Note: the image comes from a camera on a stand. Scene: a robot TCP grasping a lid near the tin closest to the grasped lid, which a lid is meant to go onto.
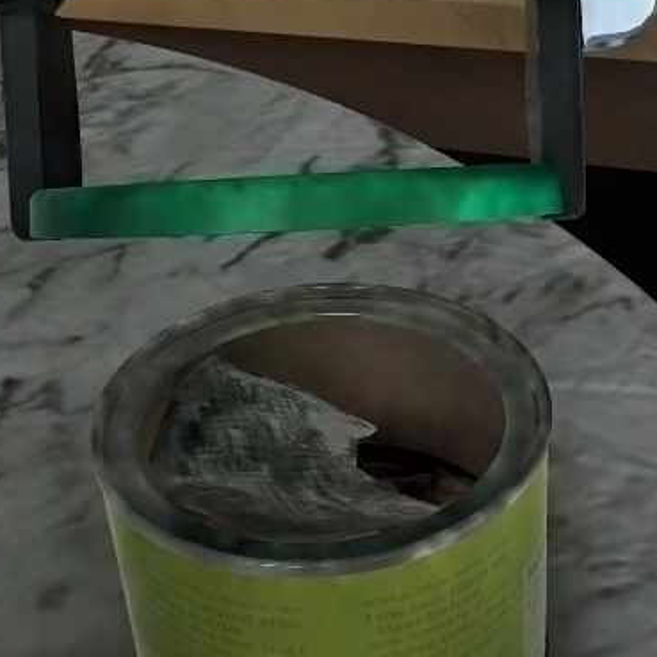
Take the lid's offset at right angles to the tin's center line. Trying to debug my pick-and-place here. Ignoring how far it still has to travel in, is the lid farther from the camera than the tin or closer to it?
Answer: Closer

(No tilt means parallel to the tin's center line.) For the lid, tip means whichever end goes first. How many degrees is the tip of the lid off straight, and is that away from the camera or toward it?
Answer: 27.3°, toward the camera

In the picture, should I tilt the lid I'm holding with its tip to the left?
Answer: No

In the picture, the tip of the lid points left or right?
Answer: left
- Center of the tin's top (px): [317, 402]
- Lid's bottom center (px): [296, 222]
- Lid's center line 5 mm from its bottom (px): [295, 192]
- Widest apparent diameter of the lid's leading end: 533 px
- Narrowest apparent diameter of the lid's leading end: 15 px
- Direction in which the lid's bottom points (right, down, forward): [0.05, 1.00, 0.06]
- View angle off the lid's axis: 88.5 degrees
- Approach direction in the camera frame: [0.10, 0.85, 0.51]
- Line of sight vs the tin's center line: 53.3 degrees
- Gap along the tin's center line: 40.2 mm
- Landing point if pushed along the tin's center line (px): [316, 415]
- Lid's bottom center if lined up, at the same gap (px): [297, 211]
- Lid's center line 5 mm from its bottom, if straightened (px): [294, 196]
